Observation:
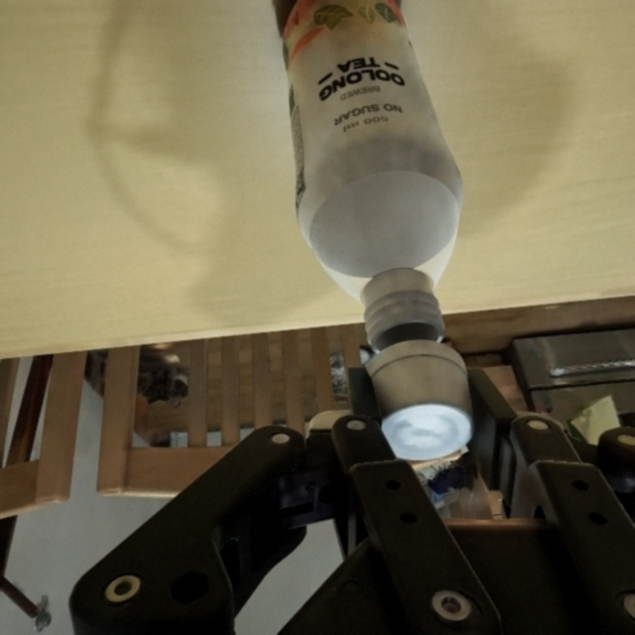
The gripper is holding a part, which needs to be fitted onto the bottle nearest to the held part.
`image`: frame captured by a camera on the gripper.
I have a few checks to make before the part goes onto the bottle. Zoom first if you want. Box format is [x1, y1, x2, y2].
[330, 300, 550, 520]
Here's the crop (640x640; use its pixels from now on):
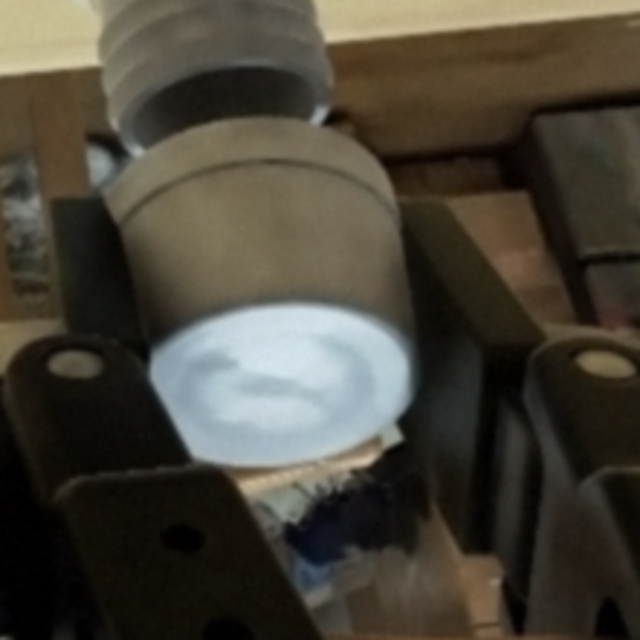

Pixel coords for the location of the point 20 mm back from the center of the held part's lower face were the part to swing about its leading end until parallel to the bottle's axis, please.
x=280, y=387

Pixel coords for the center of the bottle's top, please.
x=224, y=117

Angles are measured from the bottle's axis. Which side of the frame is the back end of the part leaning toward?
Left

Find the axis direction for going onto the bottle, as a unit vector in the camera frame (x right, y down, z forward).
[-0.08, -0.83, 0.56]

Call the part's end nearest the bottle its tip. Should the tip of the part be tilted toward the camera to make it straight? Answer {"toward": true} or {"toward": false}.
{"toward": true}

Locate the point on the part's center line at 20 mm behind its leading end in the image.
x=270, y=364

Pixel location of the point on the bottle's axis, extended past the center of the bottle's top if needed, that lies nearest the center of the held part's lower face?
x=245, y=214

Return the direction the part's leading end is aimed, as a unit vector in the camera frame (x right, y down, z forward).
[0.01, -0.66, 0.75]

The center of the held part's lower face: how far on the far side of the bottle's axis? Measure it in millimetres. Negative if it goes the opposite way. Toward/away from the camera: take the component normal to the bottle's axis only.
+0.9

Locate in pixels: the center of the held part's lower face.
x=244, y=218

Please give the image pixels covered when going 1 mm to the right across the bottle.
8.7

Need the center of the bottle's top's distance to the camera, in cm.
17.3 cm

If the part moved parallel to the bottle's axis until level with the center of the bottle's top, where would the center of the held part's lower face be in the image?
x=223, y=121

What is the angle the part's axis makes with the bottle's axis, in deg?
15.4°
